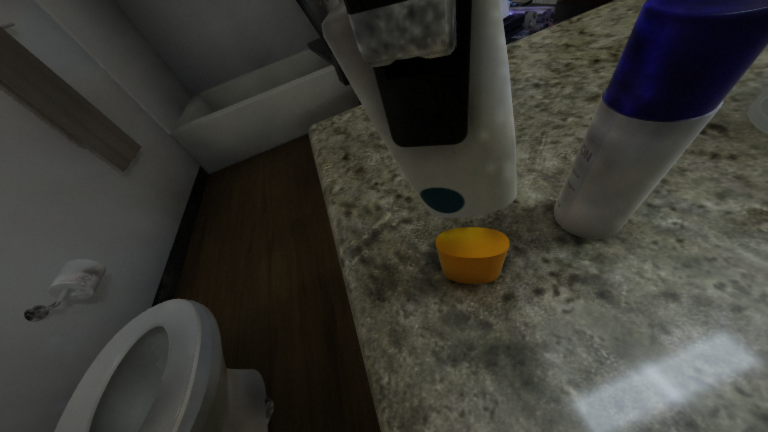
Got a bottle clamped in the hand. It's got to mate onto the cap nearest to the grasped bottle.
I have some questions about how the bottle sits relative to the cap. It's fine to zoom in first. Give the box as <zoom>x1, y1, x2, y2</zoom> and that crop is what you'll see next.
<zoom>380, 130, 570, 320</zoom>
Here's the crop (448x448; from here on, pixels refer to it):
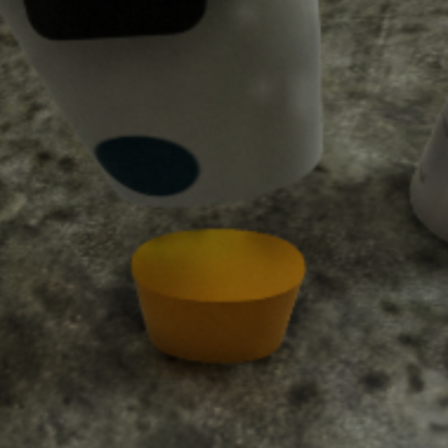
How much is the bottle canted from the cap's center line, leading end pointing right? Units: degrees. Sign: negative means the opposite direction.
+12
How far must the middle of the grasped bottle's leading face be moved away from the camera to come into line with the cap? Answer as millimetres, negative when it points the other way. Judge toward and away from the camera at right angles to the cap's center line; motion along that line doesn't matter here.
+0.4
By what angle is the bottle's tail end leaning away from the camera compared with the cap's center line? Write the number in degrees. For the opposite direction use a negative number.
-4
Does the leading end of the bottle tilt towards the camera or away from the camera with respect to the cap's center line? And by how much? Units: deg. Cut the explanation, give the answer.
away, 4°
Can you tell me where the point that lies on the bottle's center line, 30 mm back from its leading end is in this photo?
(166, 43)
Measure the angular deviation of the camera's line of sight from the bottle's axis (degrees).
41°
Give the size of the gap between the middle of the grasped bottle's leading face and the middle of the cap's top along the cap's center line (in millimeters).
35.9 mm
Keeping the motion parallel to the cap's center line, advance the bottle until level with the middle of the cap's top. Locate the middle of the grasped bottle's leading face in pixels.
(207, 265)
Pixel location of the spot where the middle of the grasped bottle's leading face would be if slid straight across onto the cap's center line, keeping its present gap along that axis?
(217, 160)
